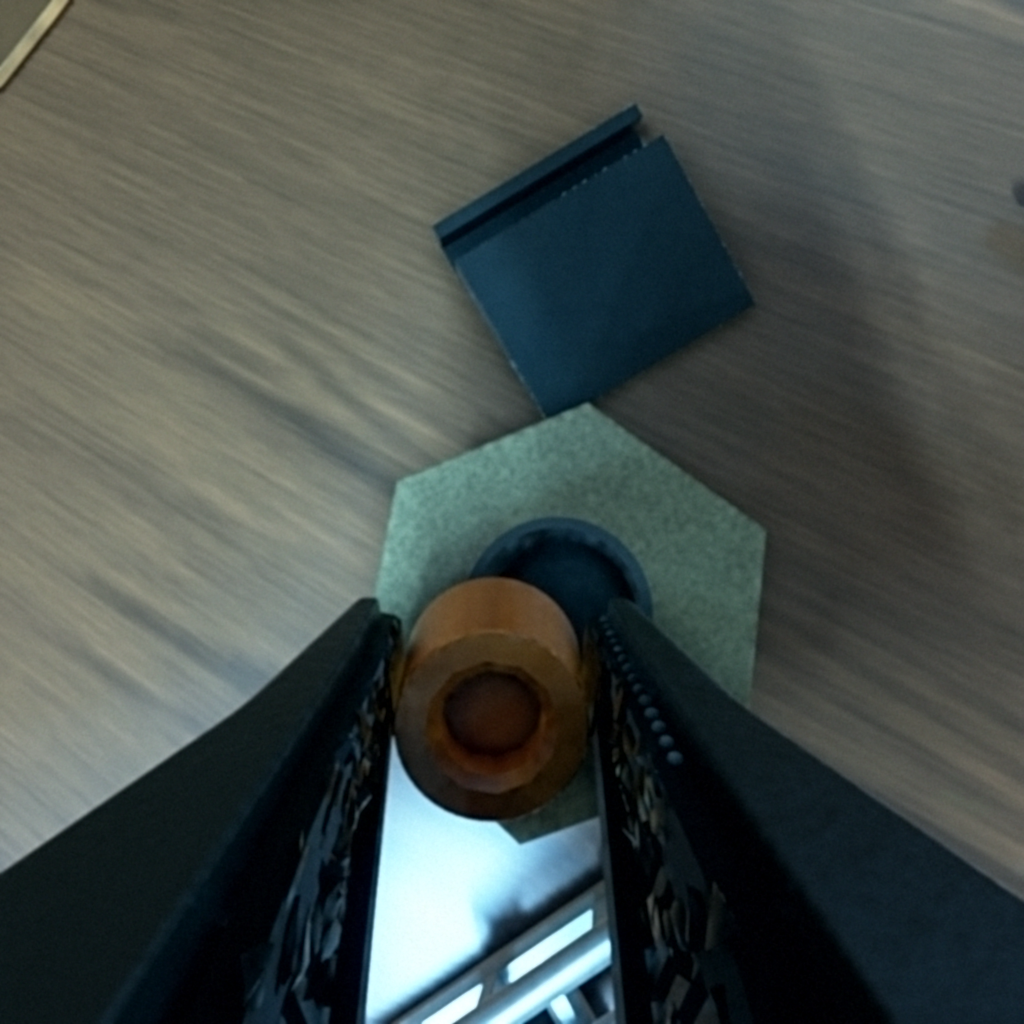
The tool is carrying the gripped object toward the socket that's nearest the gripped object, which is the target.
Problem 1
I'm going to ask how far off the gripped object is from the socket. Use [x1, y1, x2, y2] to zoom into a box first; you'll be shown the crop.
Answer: [340, 450, 780, 890]
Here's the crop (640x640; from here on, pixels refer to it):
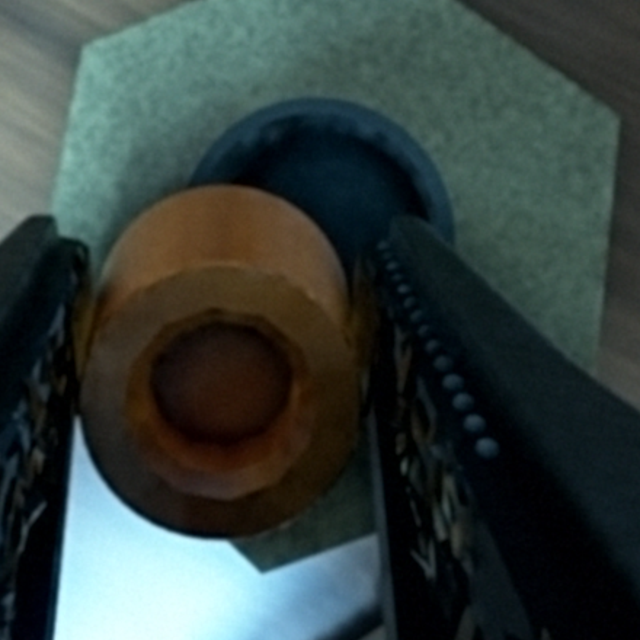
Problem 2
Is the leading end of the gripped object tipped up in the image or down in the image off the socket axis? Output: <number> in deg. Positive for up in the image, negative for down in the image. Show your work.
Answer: Leading end at (222, 310)
20 mm back along its center line: (221, 370)
If it were straight, that would be at (187, 319)
The difference has a component of 52.0 px down in the image
At about 10.73 px/mm, that's 52.0 / 10.73 = 4.8 mm
Its rear end leans asin(4.8 / 20) = 14° that way, so its leading end points up in the image
Answer: 14
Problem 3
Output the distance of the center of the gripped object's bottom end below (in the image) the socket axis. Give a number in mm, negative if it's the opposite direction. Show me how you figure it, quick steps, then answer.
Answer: Leading end at (222, 310), socket at (313, 233)
Gap along the axis ≈ 6.9 mm
Pushed straight in, it lands at (232, 308)
Its miss has a component of 74.9 px down in the image
Scale that way ≈ 8.06 px/mm
Offset = 74.9 / 8.06 = 9.3 mm
Answer: 9.3
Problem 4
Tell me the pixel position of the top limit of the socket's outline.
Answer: (311, 112)
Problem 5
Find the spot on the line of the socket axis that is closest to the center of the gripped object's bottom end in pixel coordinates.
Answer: (309, 230)
